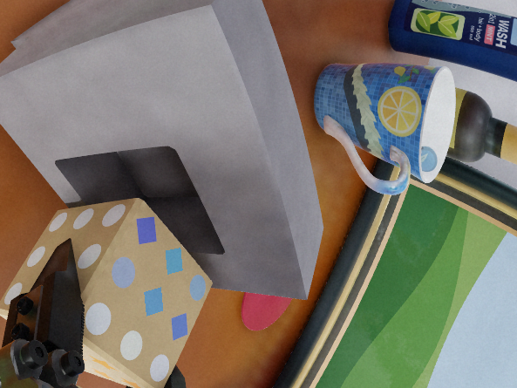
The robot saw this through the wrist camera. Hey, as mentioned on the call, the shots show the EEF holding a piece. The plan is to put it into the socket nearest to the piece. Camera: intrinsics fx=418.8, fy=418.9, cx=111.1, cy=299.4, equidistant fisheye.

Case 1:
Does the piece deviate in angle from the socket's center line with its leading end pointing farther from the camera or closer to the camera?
closer
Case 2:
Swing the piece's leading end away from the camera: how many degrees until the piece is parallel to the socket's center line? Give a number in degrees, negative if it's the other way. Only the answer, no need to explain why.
4
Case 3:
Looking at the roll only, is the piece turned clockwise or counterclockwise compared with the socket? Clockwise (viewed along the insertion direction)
counterclockwise
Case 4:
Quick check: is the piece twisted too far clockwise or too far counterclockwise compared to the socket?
counterclockwise
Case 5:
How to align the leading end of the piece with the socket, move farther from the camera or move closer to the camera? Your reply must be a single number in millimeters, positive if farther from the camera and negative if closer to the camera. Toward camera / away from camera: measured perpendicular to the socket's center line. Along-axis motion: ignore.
-21.4
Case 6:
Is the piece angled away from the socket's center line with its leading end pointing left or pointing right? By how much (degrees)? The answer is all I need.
1 deg right
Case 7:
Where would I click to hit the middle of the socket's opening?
(140, 206)
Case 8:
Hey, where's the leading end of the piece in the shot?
(134, 242)
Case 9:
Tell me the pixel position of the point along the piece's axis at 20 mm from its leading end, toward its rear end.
(113, 282)
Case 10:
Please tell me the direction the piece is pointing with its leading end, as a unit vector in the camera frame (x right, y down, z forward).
[0.45, -0.84, 0.30]
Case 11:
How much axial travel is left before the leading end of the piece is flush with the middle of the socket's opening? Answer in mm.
3.2 mm
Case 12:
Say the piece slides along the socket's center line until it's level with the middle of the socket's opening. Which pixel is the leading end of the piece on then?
(137, 237)
